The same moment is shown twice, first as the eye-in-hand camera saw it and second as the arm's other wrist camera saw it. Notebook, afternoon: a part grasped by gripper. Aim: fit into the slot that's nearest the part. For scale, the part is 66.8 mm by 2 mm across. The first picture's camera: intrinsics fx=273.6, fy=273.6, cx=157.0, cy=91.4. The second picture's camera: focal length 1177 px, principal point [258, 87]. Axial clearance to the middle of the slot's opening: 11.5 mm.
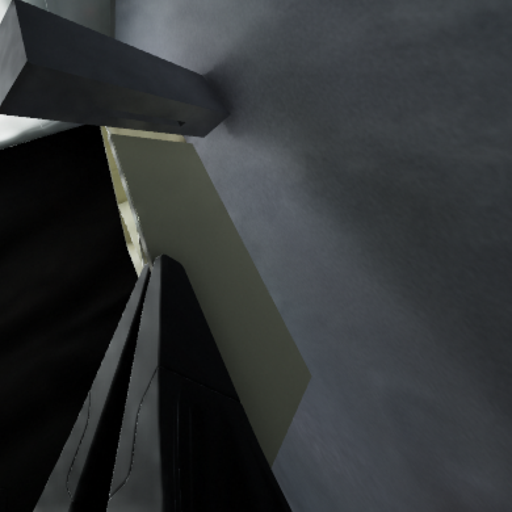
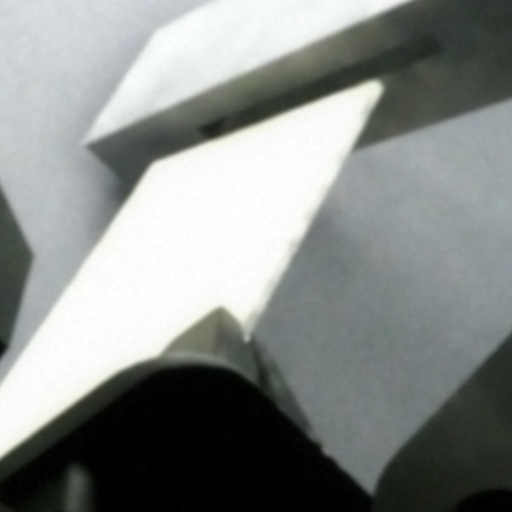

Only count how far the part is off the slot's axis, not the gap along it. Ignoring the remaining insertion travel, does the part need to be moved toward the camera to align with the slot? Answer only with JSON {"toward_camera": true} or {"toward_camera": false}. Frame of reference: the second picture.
{"toward_camera": true}

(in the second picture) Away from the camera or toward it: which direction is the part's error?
Away from the camera.

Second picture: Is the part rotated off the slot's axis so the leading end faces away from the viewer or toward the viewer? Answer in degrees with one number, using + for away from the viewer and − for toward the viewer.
2

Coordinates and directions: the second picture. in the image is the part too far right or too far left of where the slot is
too far left

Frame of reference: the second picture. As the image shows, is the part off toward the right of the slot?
No

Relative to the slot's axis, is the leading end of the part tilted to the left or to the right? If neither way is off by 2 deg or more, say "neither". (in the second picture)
right

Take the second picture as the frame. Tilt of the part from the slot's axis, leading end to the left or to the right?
right
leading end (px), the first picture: [156, 139]
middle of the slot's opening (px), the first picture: [145, 118]
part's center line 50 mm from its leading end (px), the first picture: [197, 234]
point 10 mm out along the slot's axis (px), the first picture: [152, 133]
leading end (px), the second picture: [257, 129]
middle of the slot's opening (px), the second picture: [308, 93]
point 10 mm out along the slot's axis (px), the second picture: [289, 129]
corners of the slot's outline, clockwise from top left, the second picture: [197, 128], [429, 32], [446, 50], [212, 142]
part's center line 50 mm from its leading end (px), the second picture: [132, 329]
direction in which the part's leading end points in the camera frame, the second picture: [0.42, -0.66, 0.62]
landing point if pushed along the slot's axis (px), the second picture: [279, 88]
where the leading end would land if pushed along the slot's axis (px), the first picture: [148, 123]

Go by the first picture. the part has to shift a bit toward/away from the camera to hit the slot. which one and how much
toward, 6 mm
